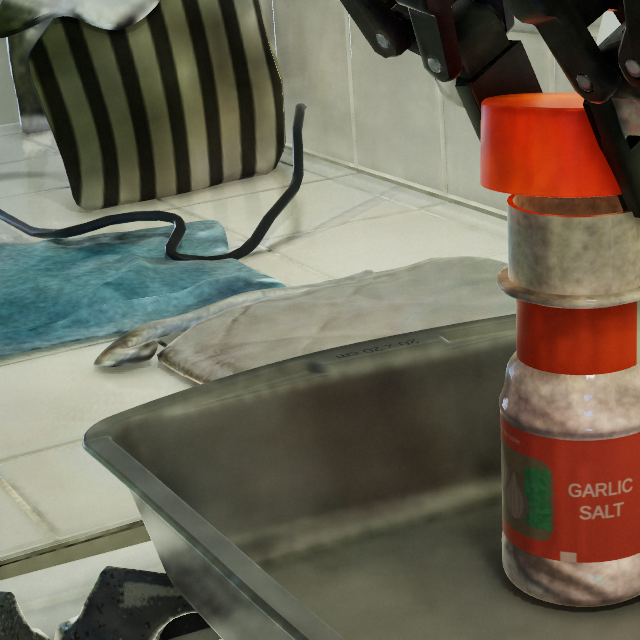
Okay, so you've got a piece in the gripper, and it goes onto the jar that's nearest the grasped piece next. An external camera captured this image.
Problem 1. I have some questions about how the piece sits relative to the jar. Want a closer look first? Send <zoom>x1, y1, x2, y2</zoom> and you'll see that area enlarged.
<zoom>360, 50, 640, 330</zoom>
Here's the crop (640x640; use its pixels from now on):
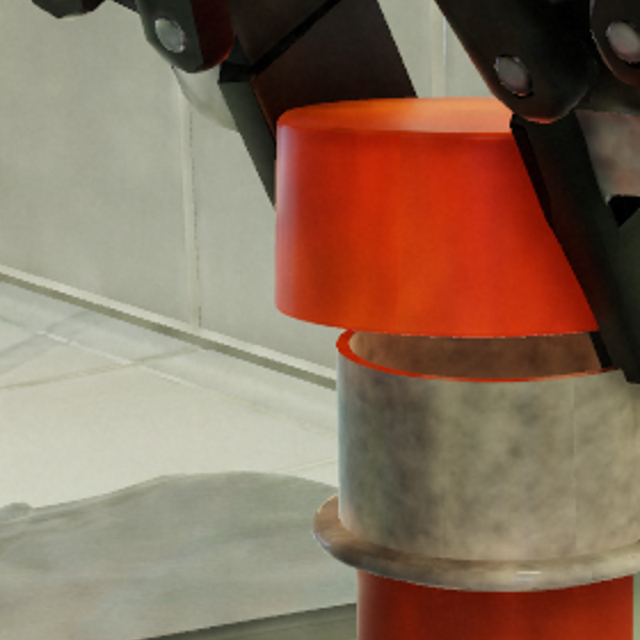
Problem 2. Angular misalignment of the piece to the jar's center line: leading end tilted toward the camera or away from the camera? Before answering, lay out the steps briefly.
If it were straight, the piece would be seen about 76° from end-on
It's seen about 81° from end-on
Its back end leans 81 - 76 = 5° away from the camera, so its leading end points toward the camera
Answer: Toward
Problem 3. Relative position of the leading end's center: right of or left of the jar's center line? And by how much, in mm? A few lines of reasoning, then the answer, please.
Leading end at [462, 308], jar at [502, 337]
Gap along the axis ≈ 3.4 mm
Pushed straight on, it lands at [463, 337]
Its miss has a component of 39.5 px left
Scale that way ≈ 8.72 px/mm
Offset = 39.5 / 8.72 = 4.5 mm
Answer: 4.5 mm left
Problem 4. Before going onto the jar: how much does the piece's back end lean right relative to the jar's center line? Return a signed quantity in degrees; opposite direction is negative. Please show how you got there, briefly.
Leading end at [462, 308]
20 mm back along its center line: [467, 135]
If it were straight, that would be at [459, 137]
The difference has a component of 8.0 px right
At about 8.84 px/mm, that's 8.0 / 8.84 = 0.9 mm
Its back end leans asin(0.9 / 20) = 3° that way, so its leading end points left
Answer: 3
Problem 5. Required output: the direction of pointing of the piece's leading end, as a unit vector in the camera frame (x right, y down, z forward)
[0.01, 0.97, 0.23]
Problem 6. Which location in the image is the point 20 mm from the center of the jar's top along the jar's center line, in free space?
[499, 167]
